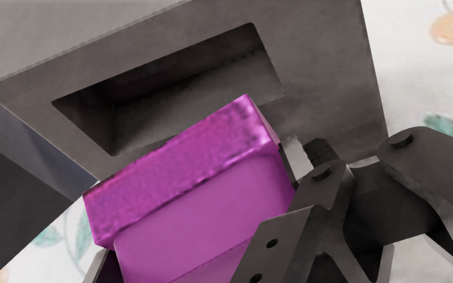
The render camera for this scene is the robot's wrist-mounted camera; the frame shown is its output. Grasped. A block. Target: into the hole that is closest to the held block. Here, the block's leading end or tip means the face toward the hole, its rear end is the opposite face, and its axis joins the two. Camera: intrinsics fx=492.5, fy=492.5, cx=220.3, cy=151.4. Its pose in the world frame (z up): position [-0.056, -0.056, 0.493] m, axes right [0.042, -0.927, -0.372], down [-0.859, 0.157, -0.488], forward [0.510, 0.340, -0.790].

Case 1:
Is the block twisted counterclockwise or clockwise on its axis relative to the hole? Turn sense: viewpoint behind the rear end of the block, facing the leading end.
Counterclockwise
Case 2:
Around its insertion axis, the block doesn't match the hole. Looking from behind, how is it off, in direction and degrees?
Counter-clockwise by 3°
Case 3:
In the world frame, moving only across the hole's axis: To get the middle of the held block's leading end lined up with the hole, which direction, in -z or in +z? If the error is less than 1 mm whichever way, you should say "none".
+z
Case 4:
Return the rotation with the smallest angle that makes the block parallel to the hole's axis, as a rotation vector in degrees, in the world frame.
[-1, 6, -13]
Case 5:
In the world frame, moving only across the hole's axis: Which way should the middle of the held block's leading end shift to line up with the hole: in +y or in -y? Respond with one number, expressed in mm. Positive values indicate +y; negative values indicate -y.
-7
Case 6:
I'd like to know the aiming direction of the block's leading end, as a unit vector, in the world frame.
[0.92, 0.39, 0.10]
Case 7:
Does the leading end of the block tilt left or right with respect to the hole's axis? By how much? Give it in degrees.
Left, 14°
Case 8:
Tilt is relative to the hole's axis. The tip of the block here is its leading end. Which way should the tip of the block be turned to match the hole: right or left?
Right
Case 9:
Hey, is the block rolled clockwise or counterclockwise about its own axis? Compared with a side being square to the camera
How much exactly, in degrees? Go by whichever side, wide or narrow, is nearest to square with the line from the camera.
Counterclockwise, 16°
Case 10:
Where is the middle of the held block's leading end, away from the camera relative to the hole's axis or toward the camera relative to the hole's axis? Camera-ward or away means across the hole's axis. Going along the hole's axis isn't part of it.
Away
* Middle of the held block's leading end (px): [183, 162]
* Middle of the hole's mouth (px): [172, 98]
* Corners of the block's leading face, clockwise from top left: [80, 193], [246, 92], [277, 135], [132, 219]
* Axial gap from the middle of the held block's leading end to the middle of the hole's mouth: 11 mm
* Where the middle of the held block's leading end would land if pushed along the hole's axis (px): [180, 137]
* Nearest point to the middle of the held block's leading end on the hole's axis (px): [174, 125]
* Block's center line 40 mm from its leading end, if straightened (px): [194, 273]
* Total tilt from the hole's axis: 14°
